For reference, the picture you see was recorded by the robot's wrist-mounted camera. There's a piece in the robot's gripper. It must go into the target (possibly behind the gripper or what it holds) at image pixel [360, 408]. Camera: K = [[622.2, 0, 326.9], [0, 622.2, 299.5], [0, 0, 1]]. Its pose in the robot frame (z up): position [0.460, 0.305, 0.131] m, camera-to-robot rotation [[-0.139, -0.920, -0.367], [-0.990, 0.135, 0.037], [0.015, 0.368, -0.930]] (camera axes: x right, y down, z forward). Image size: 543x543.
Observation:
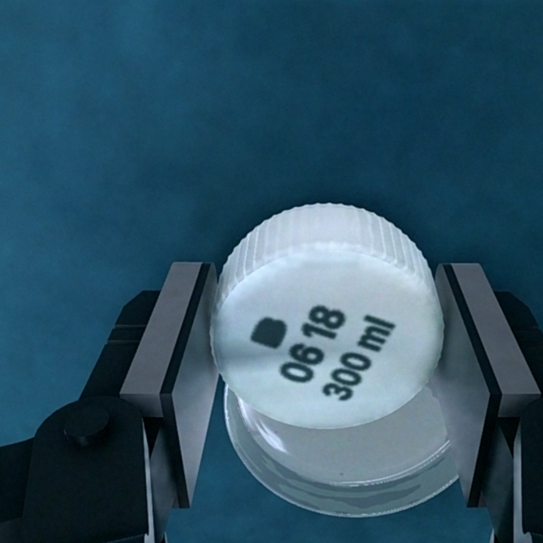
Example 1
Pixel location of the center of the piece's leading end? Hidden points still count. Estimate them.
x=325, y=293

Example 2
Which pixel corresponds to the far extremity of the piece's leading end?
x=334, y=370

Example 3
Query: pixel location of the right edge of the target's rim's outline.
x=492, y=397

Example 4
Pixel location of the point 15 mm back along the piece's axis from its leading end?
x=326, y=341

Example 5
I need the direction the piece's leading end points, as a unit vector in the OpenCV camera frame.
[-0.01, -0.56, 0.83]

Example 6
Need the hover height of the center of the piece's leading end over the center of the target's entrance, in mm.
6.2 mm

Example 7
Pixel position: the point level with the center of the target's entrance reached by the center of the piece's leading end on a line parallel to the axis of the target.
x=325, y=282

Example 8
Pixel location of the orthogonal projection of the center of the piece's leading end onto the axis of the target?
x=361, y=424

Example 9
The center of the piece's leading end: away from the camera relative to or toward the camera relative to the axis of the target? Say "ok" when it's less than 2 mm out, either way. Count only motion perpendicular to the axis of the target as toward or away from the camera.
toward

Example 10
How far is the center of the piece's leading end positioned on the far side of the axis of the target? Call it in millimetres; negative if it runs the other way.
-30.1

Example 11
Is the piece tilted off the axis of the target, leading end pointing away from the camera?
no

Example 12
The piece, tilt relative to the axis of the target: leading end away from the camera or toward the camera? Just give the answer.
toward

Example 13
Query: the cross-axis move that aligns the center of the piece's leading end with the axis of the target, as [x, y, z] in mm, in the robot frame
[-30.3, -3.4, 0.0]

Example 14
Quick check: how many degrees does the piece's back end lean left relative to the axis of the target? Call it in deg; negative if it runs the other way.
1

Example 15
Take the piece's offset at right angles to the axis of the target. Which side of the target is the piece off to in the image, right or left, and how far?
Left, 4.9 mm

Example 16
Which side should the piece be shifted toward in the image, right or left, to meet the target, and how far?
Right, 4.9 mm

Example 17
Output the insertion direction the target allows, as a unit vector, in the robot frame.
[0.00, 0.00, -1.00]

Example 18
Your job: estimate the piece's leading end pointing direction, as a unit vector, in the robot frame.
[0.22, -0.03, -0.98]

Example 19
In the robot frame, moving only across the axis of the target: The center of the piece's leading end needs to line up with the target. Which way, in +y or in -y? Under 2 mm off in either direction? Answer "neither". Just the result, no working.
-y

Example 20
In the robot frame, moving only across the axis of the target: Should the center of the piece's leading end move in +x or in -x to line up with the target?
-x

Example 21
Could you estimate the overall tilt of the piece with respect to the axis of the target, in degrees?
13°
